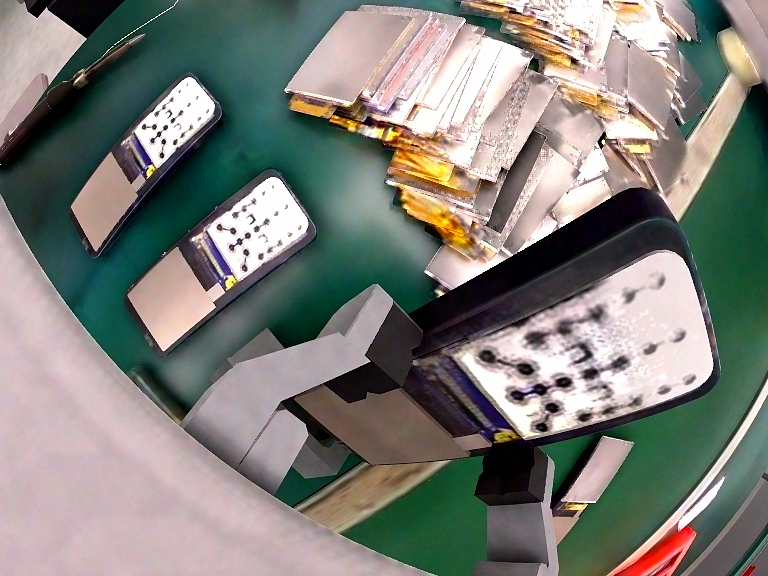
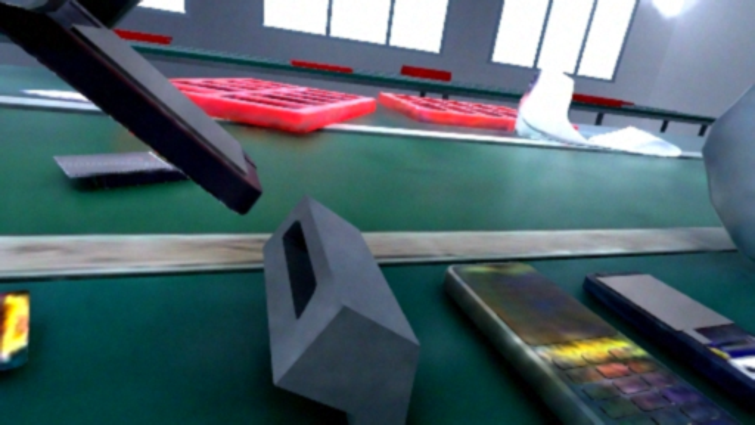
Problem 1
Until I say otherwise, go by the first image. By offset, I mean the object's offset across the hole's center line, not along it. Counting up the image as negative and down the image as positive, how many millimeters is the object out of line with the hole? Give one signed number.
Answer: +12.6 mm
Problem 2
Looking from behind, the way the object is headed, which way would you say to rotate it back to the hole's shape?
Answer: Clockwise.
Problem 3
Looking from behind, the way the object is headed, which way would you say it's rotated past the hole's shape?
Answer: Counterclockwise.
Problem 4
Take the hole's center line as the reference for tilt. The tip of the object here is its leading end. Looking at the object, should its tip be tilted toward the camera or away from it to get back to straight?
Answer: toward
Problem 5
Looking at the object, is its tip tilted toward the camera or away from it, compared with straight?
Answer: away
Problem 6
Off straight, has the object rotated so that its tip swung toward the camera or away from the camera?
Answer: Away from the camera
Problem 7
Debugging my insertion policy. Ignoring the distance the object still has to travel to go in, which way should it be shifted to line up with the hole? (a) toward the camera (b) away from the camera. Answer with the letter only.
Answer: b
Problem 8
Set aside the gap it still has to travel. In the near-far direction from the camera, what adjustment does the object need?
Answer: Move it farther from the camera.
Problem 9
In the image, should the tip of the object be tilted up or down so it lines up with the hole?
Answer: down
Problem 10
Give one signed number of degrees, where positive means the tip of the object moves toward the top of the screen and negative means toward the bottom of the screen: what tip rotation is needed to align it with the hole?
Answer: -4
